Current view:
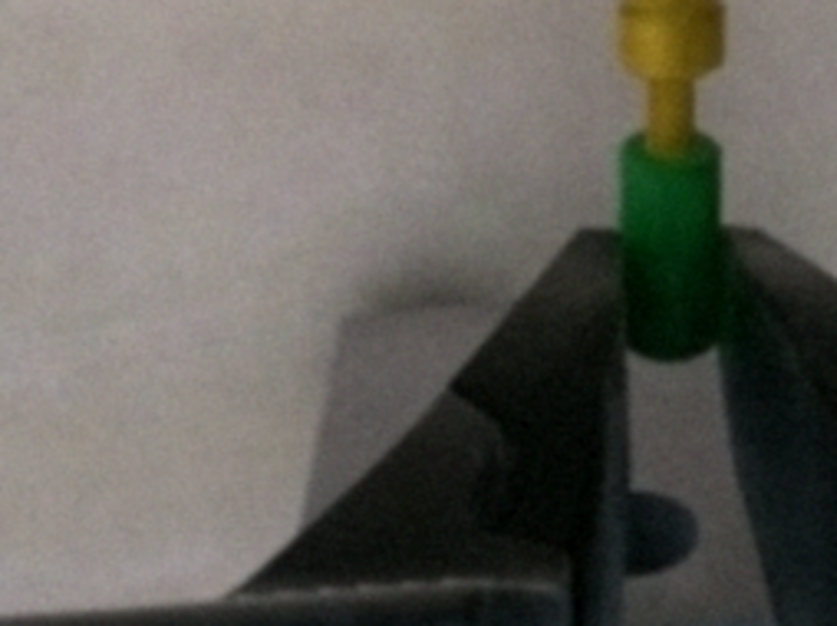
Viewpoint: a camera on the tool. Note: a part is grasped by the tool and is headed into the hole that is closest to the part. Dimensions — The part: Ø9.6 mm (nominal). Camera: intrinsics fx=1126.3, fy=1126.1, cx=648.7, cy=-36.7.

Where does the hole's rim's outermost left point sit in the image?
(553, 532)
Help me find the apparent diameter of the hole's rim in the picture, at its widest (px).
148 px
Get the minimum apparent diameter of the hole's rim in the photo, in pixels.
87 px
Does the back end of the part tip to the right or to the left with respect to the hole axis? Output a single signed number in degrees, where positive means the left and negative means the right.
-1
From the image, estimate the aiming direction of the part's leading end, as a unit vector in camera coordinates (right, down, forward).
[0.00, 0.96, 0.29]
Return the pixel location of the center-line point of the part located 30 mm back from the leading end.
(671, 43)
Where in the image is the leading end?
(668, 335)
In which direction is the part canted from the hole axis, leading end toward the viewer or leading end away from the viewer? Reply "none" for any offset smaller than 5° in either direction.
away
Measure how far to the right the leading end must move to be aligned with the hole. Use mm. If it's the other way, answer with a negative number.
-4
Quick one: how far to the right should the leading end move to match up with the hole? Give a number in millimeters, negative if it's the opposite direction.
-4
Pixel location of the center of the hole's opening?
(627, 531)
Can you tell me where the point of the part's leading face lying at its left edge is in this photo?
(618, 335)
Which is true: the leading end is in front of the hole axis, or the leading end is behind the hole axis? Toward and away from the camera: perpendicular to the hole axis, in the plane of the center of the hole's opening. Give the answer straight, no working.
behind
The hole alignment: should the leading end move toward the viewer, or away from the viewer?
toward
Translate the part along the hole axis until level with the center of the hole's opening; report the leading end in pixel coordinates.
(670, 510)
